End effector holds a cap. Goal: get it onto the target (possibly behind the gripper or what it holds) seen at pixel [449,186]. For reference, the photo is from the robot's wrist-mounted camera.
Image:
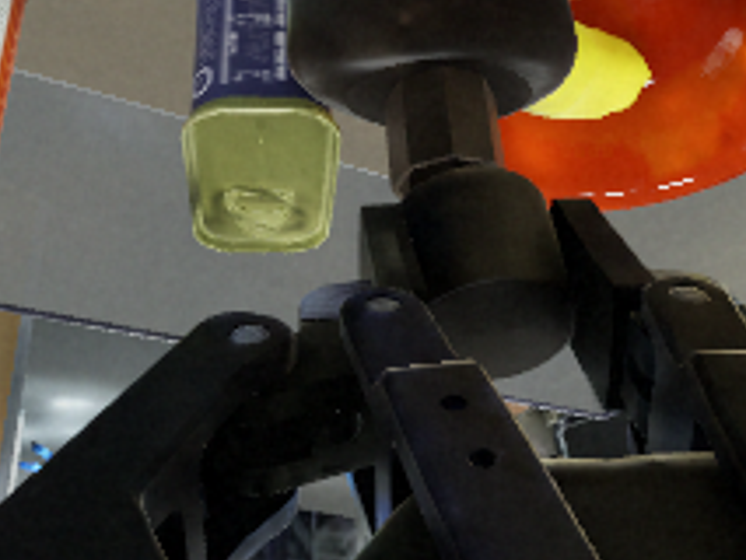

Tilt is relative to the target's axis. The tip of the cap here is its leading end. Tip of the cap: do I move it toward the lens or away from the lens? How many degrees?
Toward the lens, 14.1°

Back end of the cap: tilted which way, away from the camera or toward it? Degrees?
Toward the camera, 14.1°

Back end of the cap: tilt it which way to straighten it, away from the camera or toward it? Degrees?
Away from the camera, 14.1°

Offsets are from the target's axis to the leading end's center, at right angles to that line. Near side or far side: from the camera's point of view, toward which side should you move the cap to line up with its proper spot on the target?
Far side

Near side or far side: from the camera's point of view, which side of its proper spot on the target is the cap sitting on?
Near side

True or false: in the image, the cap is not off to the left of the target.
True

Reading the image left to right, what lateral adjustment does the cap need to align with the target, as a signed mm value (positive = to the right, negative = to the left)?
-3 mm

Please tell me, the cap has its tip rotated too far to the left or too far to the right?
Too far to the left.

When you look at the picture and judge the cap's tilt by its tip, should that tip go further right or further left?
The tip should go further right.

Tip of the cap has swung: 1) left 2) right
1
